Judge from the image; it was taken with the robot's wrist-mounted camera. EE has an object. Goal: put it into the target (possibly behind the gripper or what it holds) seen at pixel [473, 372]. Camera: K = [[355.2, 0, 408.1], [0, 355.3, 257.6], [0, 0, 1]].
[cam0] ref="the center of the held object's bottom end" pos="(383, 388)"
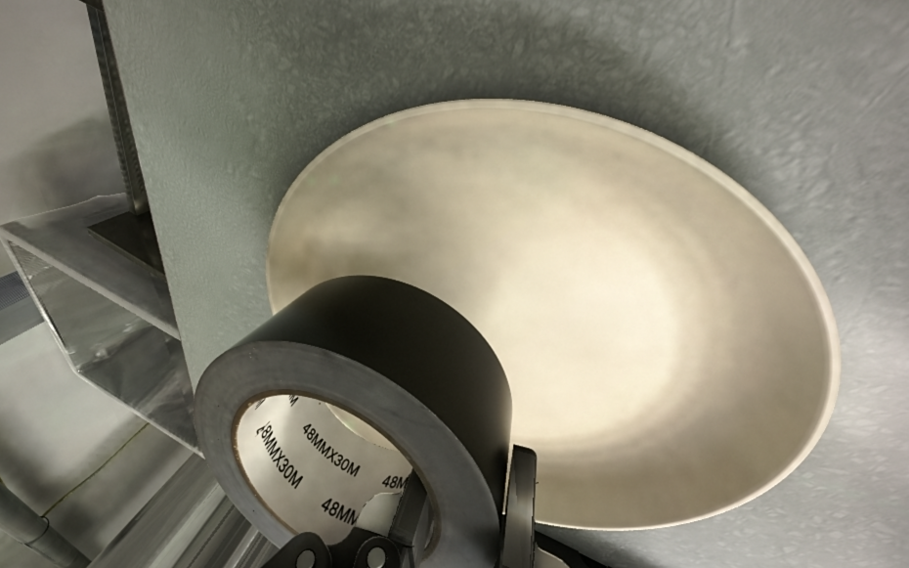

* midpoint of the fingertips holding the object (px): (477, 454)
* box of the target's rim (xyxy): [270, 108, 826, 527]
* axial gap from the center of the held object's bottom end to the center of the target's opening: 26.6 mm
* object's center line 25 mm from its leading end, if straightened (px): (357, 435)
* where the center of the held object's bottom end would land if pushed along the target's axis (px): (405, 349)

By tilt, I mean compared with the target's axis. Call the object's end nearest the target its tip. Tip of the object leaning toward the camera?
No

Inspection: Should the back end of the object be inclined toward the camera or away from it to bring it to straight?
The back end should be inclined 10° away from the camera.
